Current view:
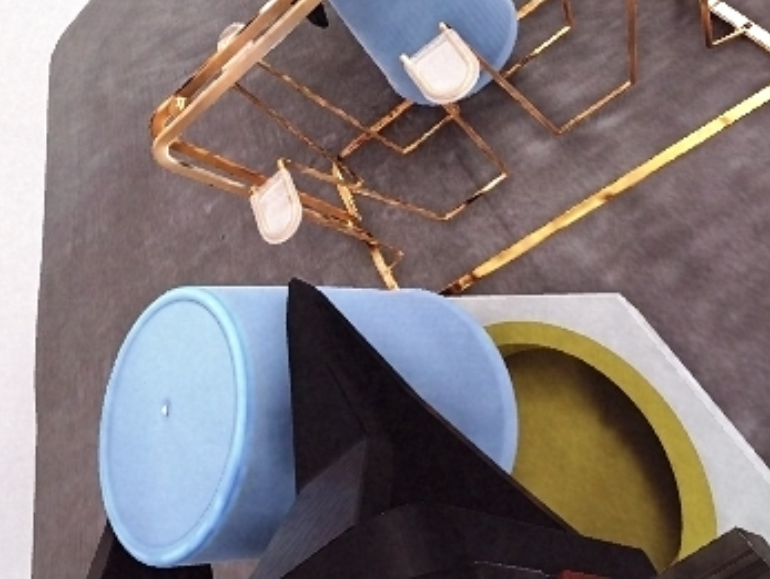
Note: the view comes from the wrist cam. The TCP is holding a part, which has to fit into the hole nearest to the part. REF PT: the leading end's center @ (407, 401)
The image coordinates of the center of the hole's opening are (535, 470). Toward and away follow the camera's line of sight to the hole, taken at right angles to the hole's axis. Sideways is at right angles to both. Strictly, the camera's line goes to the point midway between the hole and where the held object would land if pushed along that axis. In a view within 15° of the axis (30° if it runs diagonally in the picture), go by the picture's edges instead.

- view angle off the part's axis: 31 degrees
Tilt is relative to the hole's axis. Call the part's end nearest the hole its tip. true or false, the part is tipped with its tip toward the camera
true
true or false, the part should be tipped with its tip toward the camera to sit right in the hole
false
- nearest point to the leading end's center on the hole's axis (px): (509, 481)
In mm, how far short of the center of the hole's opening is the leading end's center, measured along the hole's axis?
Can't tell exactly at this size: probably 13 to 36 mm. A closer look would help.
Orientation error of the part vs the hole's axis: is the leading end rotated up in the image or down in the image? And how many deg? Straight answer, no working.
down, 1 degree
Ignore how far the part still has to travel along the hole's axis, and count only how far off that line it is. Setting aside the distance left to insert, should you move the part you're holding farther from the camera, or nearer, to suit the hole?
Nearer
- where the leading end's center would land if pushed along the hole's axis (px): (440, 400)
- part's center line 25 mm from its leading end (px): (369, 403)
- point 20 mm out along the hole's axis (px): (518, 477)
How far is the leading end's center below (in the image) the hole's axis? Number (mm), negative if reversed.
-29
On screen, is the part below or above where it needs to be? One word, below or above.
above
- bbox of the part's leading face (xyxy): [323, 289, 518, 538]
